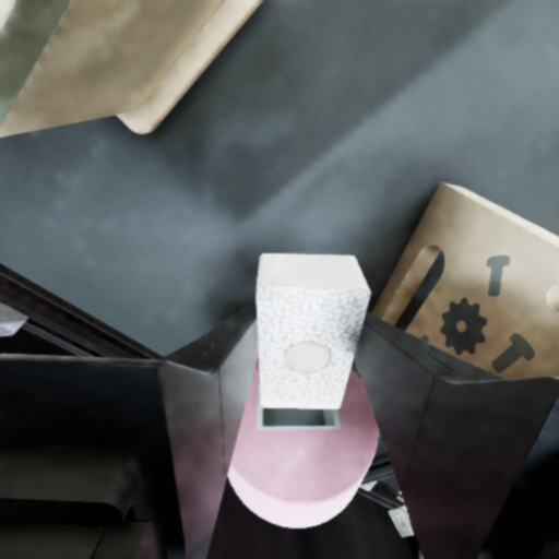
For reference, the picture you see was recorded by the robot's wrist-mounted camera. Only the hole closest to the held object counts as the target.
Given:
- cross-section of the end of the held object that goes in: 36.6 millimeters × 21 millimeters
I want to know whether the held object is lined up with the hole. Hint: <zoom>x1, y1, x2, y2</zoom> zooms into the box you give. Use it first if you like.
<zoom>180, 230, 440, 490</zoom>
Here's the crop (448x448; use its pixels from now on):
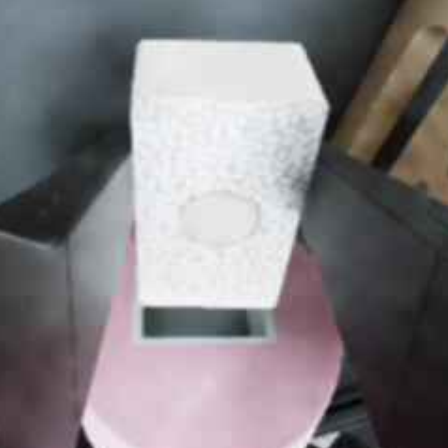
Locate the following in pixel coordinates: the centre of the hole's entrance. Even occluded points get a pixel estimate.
(201, 301)
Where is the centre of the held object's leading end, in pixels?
(204, 272)
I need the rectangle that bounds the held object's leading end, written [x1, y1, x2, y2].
[138, 239, 274, 310]
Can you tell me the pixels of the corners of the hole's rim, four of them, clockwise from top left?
(142, 270), (254, 270), (266, 336), (140, 338)
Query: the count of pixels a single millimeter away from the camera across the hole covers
3.1
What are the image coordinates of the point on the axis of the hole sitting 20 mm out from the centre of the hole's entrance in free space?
(205, 264)
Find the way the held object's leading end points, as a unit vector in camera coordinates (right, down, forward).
[-0.02, 0.81, 0.58]
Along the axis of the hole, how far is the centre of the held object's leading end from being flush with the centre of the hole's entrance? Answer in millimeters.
19.6 mm
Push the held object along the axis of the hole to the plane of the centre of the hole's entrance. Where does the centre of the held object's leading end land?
(200, 309)
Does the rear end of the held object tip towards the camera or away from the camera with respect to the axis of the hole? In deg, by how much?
0 degrees
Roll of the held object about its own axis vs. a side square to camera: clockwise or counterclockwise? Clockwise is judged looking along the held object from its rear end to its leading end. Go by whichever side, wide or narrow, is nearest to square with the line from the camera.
Counterclockwise
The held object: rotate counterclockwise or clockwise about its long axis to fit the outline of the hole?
Counterclockwise
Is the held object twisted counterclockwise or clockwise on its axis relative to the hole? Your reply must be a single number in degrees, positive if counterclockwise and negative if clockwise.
-2
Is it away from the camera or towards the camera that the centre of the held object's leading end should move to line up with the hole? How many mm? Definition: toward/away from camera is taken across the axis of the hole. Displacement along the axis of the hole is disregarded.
Away, 2.3 mm
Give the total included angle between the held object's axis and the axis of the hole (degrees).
0 degrees
